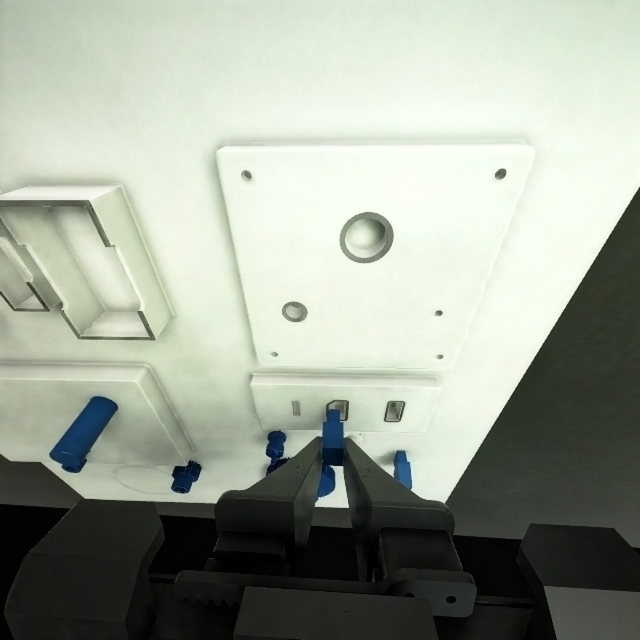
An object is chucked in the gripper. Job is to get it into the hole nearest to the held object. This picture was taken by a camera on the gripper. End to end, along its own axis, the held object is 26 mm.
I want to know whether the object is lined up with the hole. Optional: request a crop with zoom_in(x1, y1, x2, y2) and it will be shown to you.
zoom_in(280, 370, 380, 470)
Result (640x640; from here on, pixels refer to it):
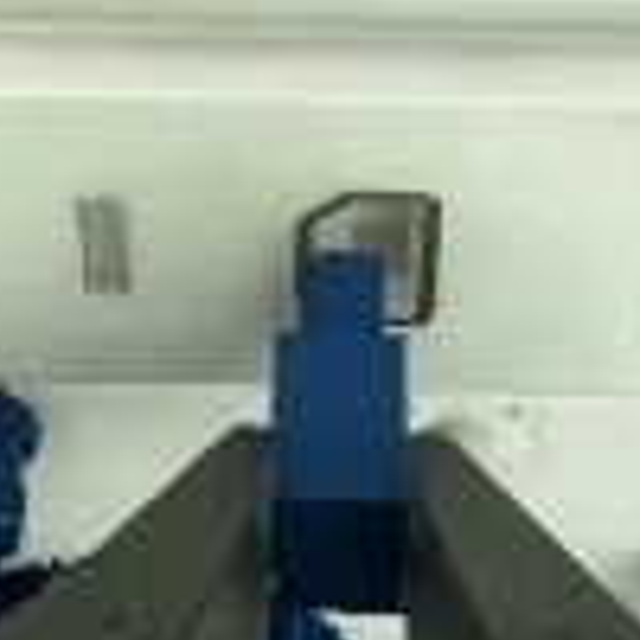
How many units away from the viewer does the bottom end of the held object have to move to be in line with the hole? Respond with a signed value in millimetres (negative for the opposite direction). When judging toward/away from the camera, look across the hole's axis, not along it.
+1.6
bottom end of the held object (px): (343, 299)
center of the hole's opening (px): (366, 261)
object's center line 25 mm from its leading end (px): (338, 546)
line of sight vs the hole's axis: 55 deg
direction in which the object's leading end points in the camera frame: [0.05, -0.63, 0.77]
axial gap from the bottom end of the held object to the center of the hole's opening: 5.5 mm
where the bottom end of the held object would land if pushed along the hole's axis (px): (343, 251)
